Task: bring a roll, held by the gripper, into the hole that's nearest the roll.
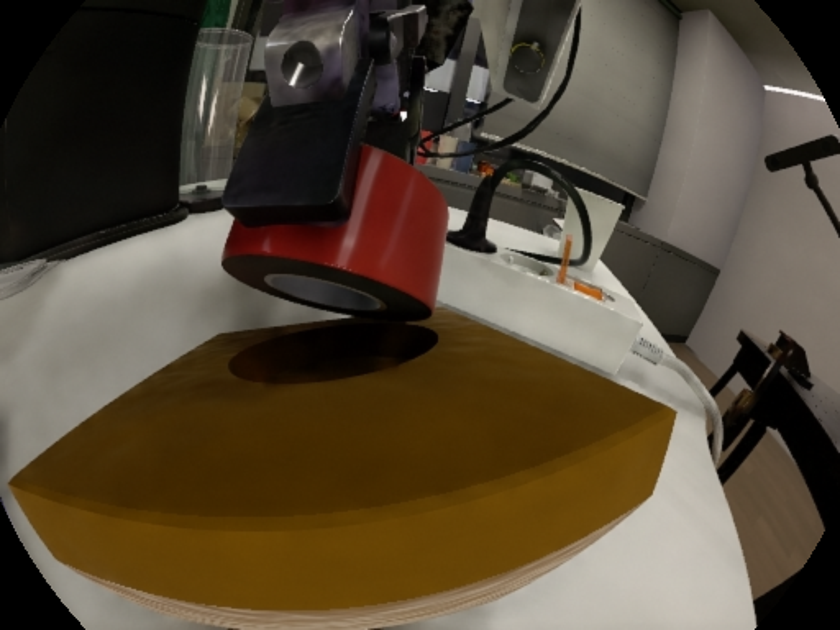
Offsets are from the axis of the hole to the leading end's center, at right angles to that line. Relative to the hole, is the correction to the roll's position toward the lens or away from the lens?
Away from the lens
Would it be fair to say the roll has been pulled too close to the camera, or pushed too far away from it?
pulled
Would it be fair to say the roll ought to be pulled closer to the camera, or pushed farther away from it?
pushed
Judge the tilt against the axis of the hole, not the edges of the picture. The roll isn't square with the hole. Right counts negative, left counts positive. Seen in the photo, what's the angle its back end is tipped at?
-20°
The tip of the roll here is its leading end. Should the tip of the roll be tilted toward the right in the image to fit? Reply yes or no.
yes
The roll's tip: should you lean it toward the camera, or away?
away
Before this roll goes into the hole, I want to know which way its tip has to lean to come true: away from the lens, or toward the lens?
Away from the lens
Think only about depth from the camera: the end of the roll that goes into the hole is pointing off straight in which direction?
Toward the camera
